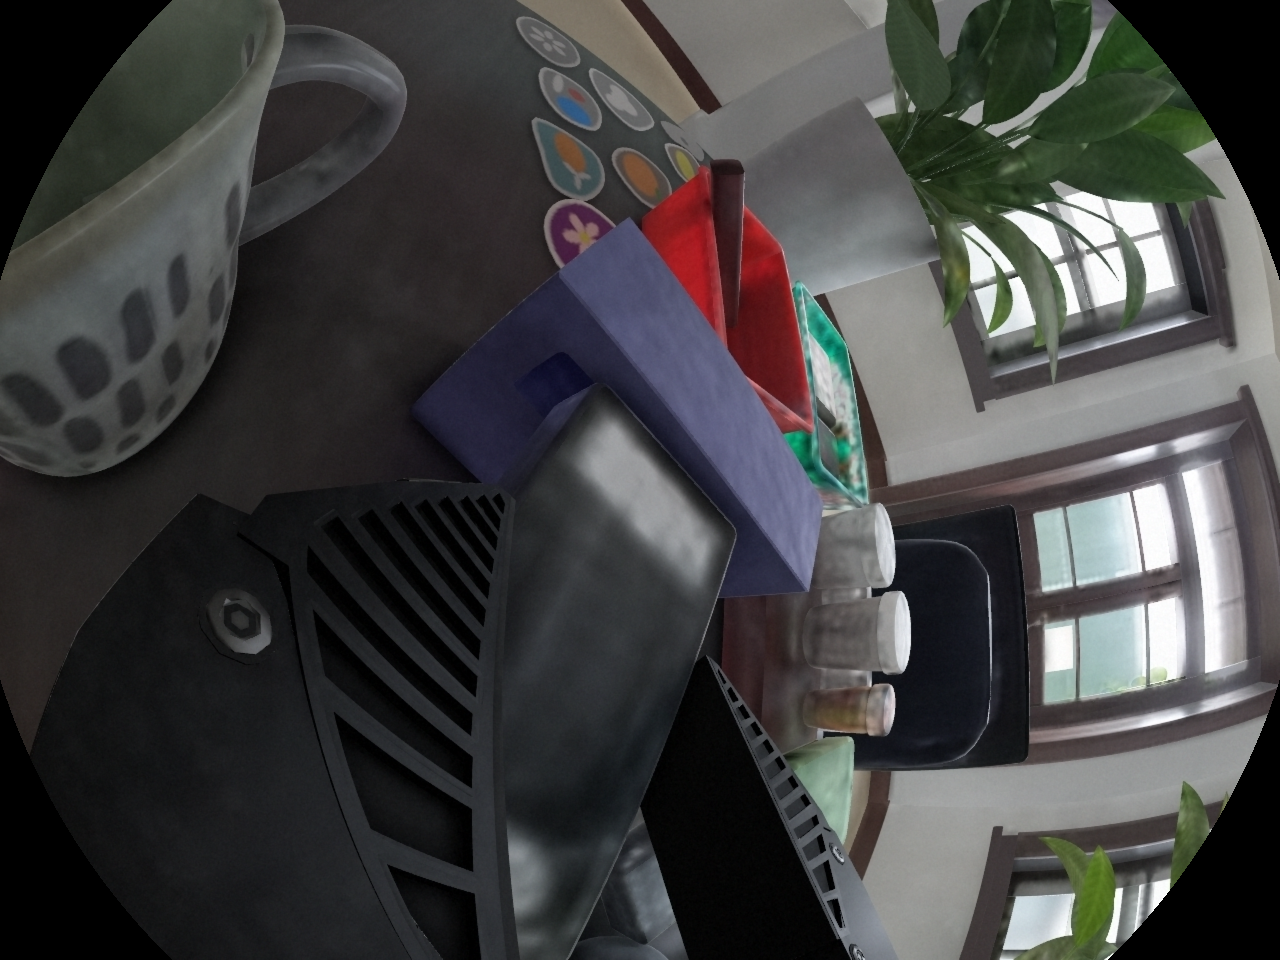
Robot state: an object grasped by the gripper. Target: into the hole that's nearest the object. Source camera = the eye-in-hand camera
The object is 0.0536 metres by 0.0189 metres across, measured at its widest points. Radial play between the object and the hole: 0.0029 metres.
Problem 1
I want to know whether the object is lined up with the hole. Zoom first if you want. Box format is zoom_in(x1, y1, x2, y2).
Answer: zoom_in(260, 200, 1020, 960)
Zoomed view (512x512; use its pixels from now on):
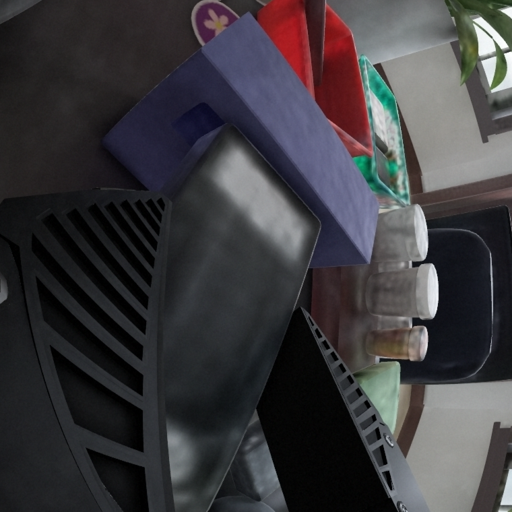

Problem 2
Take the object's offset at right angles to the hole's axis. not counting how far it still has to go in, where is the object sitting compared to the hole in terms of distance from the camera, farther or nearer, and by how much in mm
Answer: nearer, 3.4 mm

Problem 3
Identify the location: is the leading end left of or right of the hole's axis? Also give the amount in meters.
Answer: Right, 0.0095 m

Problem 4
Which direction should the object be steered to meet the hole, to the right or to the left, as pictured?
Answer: It should be steered to the left.

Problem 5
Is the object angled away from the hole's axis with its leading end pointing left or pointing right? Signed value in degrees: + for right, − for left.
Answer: 0

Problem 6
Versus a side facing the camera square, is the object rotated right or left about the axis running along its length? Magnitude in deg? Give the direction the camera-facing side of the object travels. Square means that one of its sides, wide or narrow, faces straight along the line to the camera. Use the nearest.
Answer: Right, 34 deg
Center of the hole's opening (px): (241, 170)
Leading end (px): (265, 180)
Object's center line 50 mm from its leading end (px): (203, 305)
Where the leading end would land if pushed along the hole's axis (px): (266, 177)
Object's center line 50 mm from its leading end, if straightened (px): (204, 306)
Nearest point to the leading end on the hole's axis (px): (239, 173)
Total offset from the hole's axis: 0.0101 m
